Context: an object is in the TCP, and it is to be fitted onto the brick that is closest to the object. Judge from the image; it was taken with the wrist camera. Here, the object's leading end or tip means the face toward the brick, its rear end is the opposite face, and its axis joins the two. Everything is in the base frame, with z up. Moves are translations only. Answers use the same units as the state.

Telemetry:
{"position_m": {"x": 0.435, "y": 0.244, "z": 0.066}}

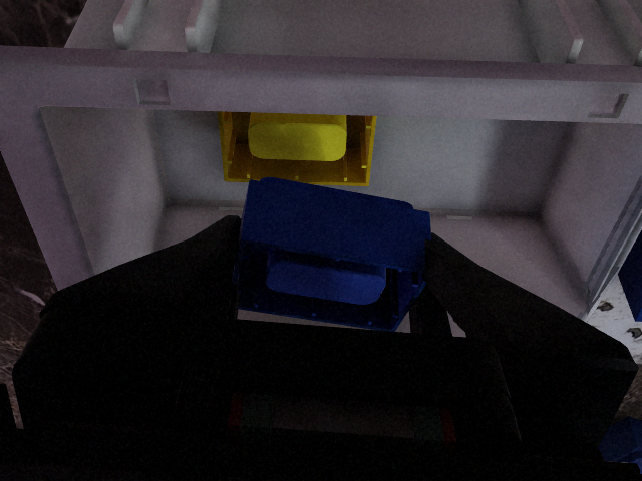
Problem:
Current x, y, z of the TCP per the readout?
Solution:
{"x": 0.435, "y": 0.244, "z": 0.066}
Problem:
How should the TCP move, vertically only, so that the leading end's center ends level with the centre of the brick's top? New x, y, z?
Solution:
{"x": 0.435, "y": 0.244, "z": 0.035}
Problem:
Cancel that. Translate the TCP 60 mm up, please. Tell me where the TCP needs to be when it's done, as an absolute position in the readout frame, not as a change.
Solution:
{"x": 0.435, "y": 0.244, "z": 0.126}
